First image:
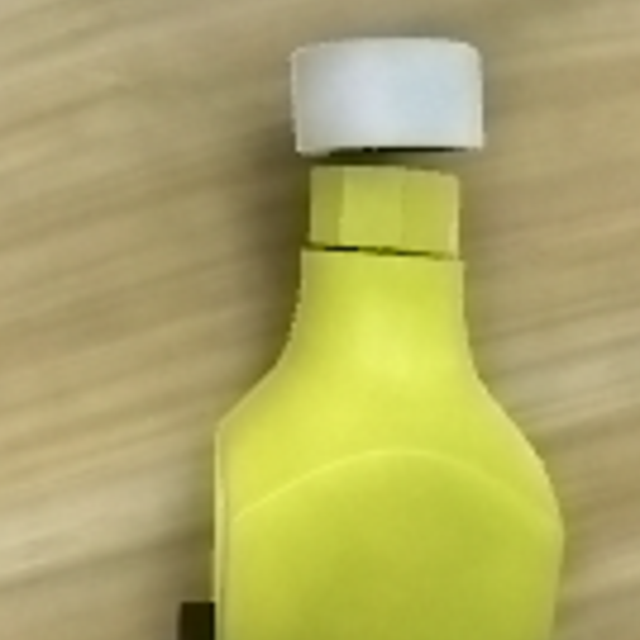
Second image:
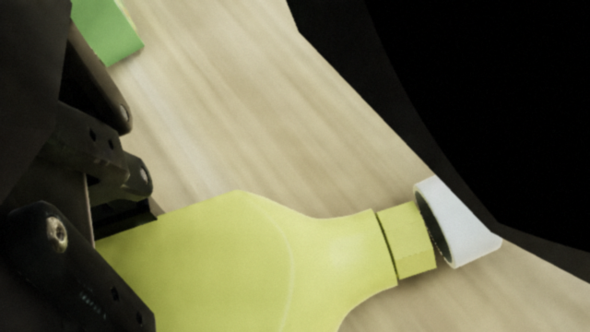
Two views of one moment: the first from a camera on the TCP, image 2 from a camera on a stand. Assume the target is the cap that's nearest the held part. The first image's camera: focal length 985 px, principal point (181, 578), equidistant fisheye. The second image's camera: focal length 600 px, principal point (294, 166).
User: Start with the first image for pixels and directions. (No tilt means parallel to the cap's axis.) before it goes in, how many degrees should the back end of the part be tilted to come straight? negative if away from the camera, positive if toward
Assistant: -4°

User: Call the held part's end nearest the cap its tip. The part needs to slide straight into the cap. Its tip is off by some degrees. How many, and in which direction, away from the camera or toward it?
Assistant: 4 degrees, away from the camera.

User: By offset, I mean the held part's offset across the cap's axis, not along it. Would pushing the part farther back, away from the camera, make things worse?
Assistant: Yes

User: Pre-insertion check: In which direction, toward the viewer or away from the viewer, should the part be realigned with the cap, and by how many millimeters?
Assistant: Toward the viewer, 2.1 mm

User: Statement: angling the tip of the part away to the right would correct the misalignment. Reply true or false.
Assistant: false

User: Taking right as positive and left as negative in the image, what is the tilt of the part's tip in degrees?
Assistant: 5°
